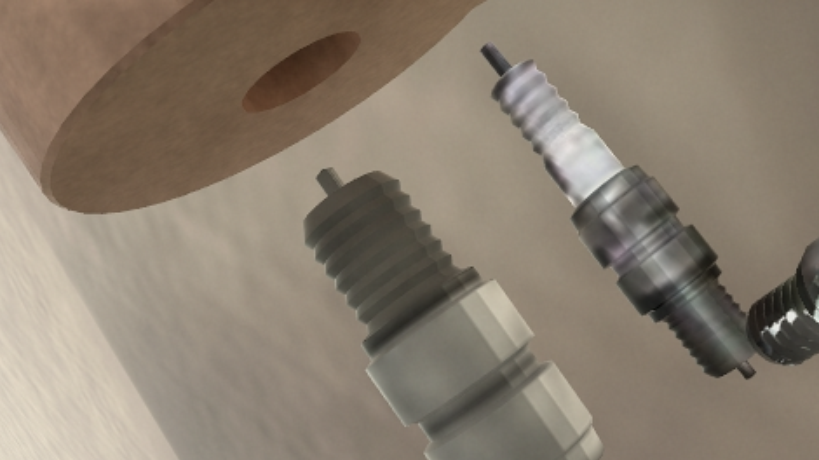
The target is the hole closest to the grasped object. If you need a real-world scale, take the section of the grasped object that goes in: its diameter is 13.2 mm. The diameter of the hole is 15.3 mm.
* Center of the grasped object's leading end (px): (321, 169)
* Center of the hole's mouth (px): (302, 73)
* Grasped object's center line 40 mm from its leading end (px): (520, 450)
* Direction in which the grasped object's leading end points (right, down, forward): [-0.58, -0.82, 0.00]
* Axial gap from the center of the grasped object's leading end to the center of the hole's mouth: 9 mm
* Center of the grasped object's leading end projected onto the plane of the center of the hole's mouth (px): (277, 101)
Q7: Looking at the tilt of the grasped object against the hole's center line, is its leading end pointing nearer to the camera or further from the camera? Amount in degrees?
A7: Further, 5 deg
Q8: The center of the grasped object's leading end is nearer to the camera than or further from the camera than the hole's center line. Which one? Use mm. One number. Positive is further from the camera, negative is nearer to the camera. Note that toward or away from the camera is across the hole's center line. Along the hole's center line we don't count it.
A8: 4
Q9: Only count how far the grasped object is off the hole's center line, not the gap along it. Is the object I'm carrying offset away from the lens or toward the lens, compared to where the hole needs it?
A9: It's offset away from the lens.
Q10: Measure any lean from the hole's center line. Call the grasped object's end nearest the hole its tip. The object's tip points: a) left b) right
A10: a
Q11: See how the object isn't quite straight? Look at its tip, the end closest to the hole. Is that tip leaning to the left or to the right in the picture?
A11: Left
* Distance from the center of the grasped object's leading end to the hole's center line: 6 mm
